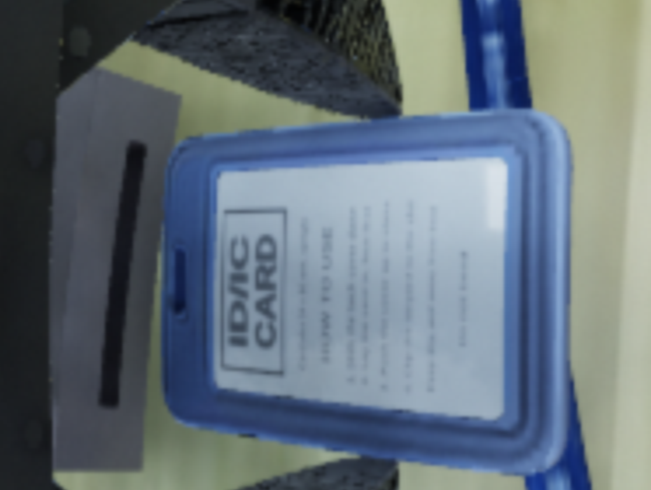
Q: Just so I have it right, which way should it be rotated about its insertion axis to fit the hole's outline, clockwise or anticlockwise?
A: Clockwise
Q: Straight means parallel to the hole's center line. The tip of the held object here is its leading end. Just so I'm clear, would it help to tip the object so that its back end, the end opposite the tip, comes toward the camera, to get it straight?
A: Yes
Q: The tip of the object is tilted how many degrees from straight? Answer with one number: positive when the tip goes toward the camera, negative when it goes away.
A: +4°
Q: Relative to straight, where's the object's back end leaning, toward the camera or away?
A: It's leaning away from the camera.
